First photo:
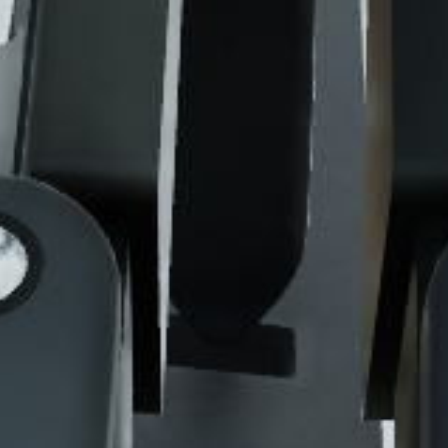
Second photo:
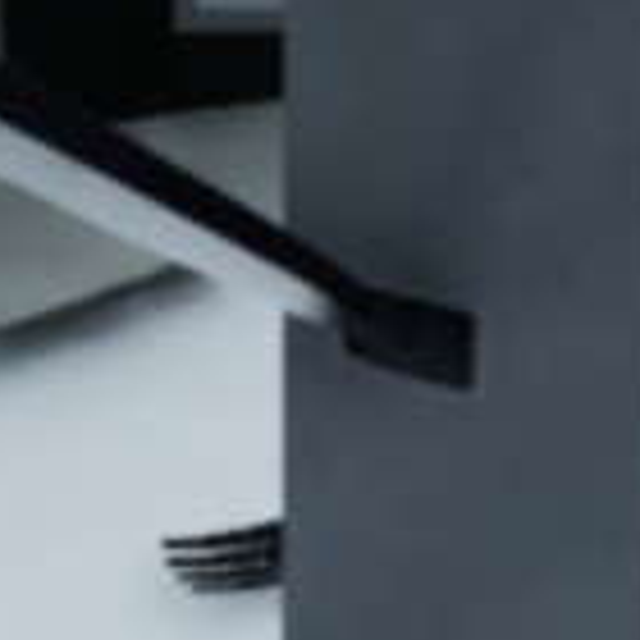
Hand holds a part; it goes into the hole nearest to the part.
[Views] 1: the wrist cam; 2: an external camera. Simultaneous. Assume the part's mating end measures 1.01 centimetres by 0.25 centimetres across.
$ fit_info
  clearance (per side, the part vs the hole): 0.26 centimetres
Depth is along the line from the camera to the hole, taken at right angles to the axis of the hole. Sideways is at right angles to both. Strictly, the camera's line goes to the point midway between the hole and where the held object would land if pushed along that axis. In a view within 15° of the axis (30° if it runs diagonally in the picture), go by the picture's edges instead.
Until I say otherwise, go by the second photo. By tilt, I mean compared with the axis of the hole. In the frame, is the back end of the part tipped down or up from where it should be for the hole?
up

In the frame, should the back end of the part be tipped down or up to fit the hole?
down

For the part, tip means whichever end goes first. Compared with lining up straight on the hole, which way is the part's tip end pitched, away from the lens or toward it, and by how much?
Away from the lens, 23°
